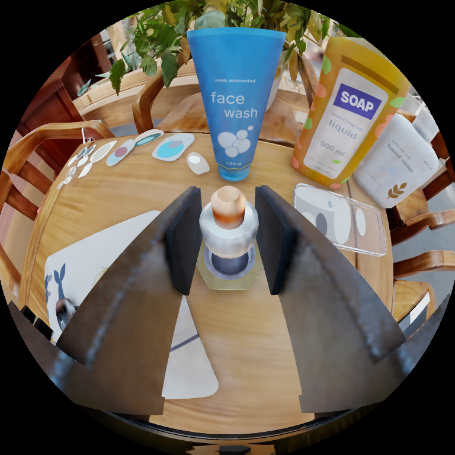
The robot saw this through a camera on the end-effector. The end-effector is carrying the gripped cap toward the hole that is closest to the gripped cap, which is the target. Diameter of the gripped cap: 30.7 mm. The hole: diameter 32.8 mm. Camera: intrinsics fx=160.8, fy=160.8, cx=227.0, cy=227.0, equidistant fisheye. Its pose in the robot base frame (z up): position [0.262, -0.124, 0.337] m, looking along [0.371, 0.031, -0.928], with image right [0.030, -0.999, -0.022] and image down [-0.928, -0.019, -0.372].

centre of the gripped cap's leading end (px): (229, 234)
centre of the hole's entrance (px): (229, 253)
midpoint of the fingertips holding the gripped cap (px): (228, 209)
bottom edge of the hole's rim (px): (229, 275)
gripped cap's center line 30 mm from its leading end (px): (228, 202)
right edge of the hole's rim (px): (251, 253)
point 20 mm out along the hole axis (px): (229, 247)
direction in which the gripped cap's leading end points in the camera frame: [0.03, 0.51, 0.86]
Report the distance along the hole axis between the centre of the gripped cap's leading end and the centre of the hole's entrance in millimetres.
Can't tell exactly when looking along the axis: about 23 to 36 mm. A side view would settle it.
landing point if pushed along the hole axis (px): (229, 247)
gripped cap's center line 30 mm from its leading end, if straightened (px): (228, 211)
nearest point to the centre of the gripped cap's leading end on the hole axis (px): (229, 242)
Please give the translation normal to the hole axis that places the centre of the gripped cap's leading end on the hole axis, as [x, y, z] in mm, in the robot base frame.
[-5.2, 0.0, 0.0]
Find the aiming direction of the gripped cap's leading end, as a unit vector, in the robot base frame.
[-0.15, -0.01, -0.99]
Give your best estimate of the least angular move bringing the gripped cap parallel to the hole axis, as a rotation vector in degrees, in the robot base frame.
[1, -9, 0]
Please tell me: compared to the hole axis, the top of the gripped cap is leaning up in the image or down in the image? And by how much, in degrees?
up, 8.7°
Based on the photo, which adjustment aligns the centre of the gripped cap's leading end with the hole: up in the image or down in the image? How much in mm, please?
down, 5 mm
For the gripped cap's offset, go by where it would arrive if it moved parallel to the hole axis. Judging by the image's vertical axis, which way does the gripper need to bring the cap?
Down
